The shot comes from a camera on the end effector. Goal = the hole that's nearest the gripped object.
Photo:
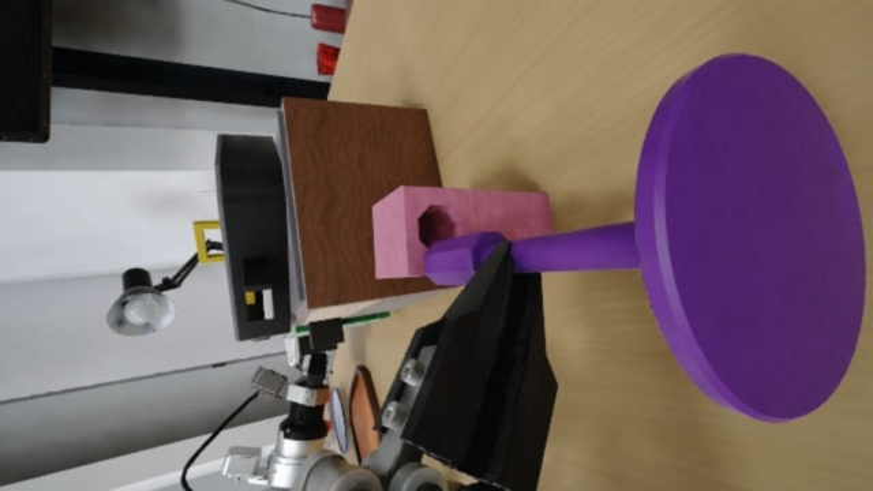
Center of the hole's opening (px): x=441, y=229
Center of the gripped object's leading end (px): x=442, y=263
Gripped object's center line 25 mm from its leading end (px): x=471, y=260
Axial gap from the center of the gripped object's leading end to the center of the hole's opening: 2.7 mm
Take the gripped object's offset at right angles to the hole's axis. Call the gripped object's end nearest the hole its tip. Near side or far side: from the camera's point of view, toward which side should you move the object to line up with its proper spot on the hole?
Far side
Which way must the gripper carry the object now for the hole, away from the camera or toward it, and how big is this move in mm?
Away from the camera, 4.5 mm.
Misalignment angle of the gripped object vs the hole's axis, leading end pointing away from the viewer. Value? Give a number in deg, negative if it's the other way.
2
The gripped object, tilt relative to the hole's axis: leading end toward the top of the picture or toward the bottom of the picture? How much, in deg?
1 degree up
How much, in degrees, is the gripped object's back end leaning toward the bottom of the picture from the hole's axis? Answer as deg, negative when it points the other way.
1
